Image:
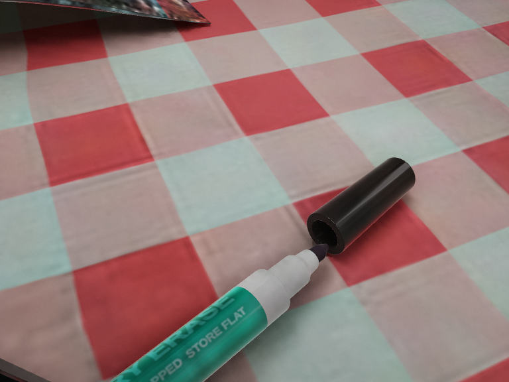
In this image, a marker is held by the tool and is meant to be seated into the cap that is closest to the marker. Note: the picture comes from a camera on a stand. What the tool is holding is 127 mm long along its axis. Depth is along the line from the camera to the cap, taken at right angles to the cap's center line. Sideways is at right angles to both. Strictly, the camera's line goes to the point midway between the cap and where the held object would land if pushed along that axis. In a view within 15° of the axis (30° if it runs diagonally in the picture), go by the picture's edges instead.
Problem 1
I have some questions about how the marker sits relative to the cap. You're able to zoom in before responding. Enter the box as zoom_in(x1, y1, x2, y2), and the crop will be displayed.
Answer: zoom_in(270, 180, 420, 330)
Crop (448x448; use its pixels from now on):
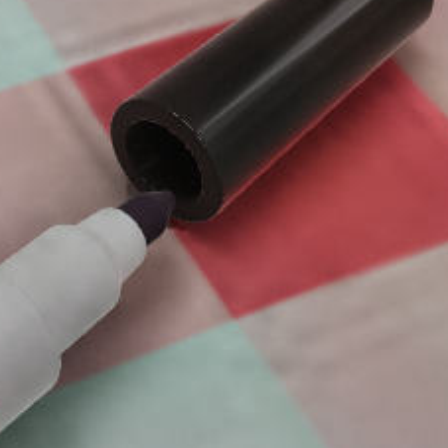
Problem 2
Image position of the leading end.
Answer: (170, 196)
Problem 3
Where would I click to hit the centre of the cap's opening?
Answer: (163, 163)
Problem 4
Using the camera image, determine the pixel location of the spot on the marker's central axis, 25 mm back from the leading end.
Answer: (16, 320)
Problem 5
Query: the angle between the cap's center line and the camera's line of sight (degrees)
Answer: 56°
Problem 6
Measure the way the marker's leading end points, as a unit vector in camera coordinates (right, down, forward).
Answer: [0.70, -0.44, 0.56]
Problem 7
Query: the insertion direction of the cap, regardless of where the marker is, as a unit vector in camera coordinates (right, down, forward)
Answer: [0.71, -0.48, 0.51]
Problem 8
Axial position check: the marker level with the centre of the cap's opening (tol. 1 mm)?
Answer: No
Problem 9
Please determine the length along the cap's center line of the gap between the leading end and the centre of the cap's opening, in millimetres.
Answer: 4.2 mm
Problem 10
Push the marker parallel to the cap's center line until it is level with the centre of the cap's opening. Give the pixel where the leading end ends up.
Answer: (195, 175)
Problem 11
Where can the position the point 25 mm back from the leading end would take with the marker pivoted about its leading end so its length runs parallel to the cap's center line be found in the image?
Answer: (12, 327)
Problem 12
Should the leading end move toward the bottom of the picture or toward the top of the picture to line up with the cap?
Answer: Up
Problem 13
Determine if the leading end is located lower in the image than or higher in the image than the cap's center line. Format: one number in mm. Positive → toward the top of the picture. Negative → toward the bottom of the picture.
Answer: -3.3
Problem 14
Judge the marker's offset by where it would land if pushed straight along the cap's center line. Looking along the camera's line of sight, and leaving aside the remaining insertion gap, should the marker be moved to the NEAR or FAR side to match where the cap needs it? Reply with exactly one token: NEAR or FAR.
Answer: FAR
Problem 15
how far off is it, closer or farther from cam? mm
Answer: closer, 3.2 mm
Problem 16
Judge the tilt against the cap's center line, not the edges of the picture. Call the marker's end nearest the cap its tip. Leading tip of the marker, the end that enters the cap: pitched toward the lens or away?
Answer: Away
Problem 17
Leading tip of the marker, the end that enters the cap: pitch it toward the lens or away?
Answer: Toward the lens
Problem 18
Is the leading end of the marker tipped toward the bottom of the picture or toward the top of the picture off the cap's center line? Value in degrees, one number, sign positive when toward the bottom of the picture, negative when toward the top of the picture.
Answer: +1
